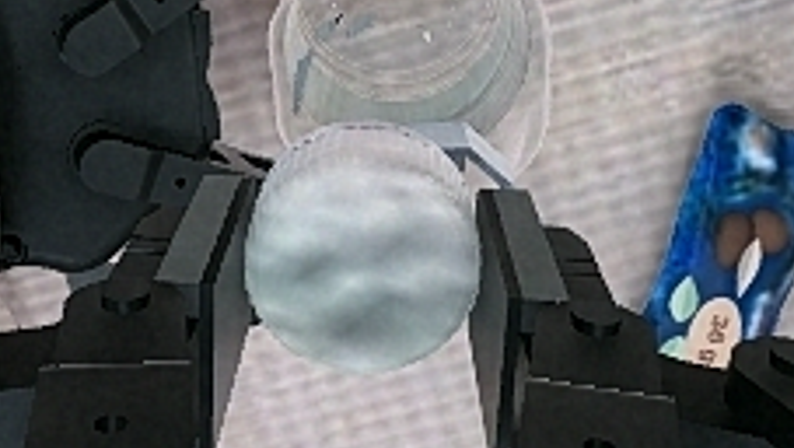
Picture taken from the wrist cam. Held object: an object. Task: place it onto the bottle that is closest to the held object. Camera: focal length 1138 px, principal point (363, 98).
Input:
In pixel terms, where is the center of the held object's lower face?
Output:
(364, 221)

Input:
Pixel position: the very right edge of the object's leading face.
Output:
(472, 212)

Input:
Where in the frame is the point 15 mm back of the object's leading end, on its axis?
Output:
(362, 267)

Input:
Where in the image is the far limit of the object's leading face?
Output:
(374, 318)

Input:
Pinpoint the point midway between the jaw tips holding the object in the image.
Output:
(362, 266)

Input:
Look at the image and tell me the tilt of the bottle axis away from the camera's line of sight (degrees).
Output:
23°

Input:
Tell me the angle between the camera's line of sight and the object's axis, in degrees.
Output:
23°

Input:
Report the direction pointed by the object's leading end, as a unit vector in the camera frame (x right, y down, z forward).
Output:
[0.02, -0.29, 0.96]

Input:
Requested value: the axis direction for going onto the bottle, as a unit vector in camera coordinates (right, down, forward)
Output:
[0.00, -0.28, 0.96]

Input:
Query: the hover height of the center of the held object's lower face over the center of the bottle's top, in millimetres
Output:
6 mm

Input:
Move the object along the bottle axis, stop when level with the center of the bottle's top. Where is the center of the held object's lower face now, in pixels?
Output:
(364, 207)

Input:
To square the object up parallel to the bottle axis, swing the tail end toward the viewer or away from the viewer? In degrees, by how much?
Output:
Toward, 1°

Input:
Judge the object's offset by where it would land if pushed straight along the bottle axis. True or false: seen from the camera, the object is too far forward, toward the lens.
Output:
True

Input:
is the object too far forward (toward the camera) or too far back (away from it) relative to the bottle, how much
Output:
too far forward, 4 mm
